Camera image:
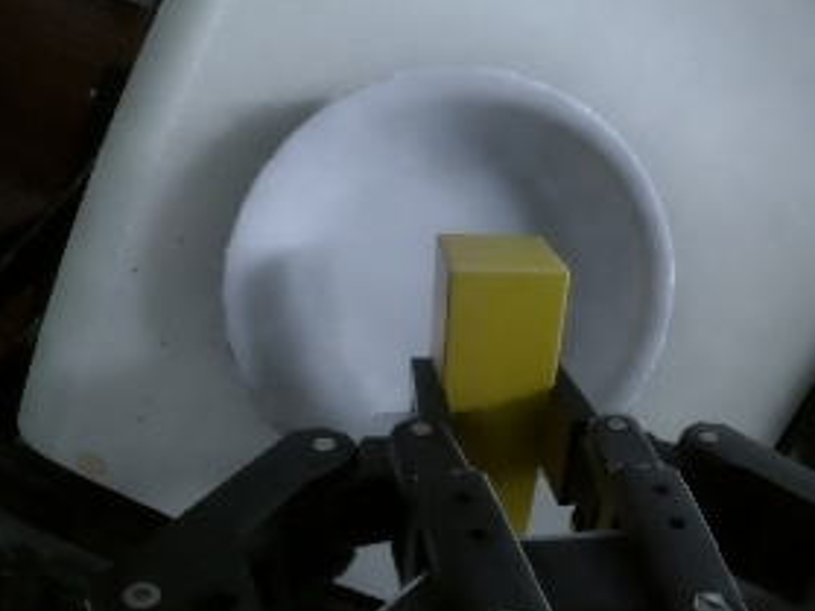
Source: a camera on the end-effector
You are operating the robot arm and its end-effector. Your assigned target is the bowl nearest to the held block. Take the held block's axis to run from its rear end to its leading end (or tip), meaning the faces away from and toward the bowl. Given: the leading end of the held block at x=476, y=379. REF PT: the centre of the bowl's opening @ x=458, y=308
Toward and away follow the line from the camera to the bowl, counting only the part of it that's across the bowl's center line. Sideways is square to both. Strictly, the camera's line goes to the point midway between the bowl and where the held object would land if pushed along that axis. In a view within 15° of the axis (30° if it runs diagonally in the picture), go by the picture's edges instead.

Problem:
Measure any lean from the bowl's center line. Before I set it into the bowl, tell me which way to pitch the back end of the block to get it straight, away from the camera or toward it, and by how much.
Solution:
Toward the camera by 3°
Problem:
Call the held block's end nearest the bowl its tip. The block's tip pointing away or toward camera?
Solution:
toward
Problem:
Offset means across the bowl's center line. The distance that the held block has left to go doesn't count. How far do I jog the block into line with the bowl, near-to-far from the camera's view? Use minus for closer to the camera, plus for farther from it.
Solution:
-13 mm
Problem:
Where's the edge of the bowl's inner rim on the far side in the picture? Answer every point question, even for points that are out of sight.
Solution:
x=520, y=476
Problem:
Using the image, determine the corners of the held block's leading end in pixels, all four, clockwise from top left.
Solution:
x=435, y=232, x=540, y=234, x=506, y=495, x=419, y=497
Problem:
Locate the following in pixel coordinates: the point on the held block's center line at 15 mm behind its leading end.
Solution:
x=486, y=407
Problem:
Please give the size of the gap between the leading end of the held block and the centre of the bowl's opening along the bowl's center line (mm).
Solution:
19 mm
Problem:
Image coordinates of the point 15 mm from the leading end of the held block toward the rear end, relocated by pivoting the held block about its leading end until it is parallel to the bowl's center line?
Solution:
x=485, y=405
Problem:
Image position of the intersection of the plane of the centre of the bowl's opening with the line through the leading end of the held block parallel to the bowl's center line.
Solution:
x=465, y=350
